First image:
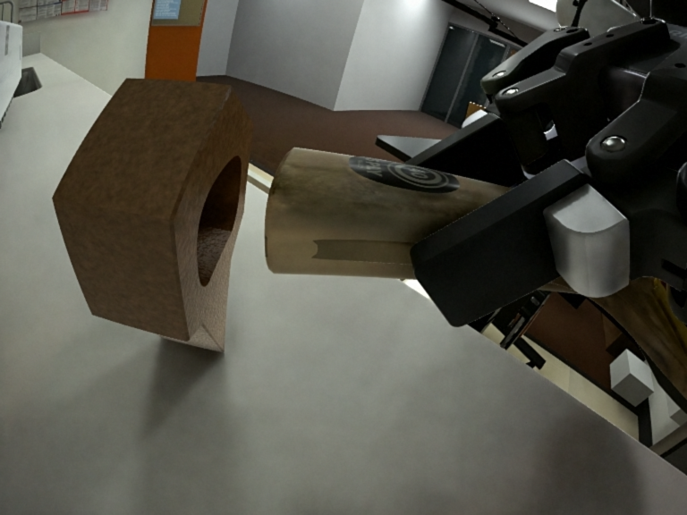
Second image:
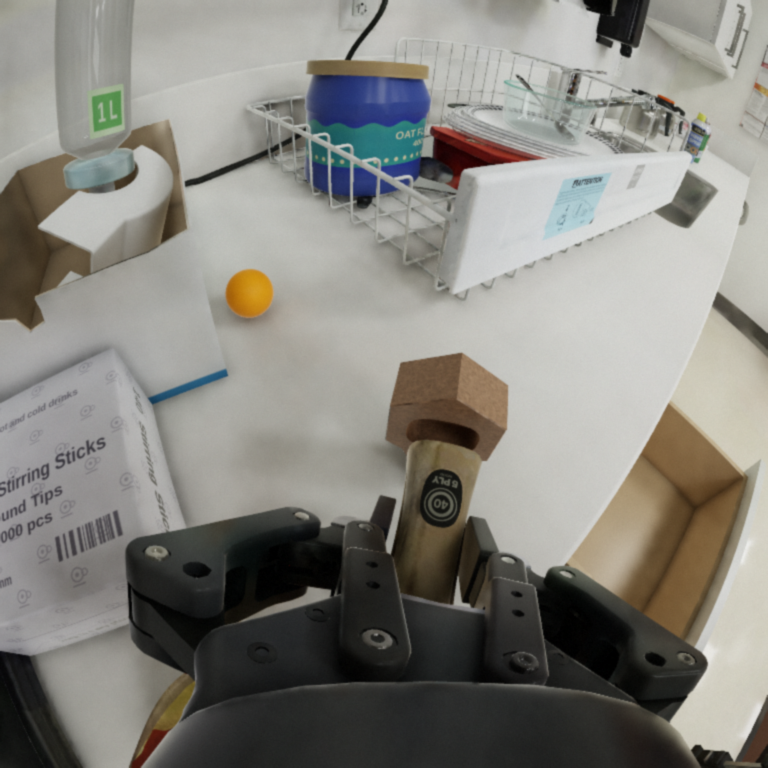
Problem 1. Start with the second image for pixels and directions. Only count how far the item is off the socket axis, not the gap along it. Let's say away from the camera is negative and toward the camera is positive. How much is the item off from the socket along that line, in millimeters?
+5 mm

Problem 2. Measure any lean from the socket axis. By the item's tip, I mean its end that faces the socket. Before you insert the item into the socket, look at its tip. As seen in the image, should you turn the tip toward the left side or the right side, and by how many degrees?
The left side, 2 degrees

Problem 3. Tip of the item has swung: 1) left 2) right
2

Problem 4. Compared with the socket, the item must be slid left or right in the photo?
Left

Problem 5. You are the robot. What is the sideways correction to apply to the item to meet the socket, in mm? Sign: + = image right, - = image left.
-2 mm

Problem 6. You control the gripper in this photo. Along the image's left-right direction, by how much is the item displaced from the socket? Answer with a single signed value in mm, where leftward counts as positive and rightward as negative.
-2 mm

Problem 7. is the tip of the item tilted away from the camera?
yes

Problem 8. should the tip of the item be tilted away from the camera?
no

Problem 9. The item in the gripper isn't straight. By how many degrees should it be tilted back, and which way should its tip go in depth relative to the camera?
8°, tip toward the camera
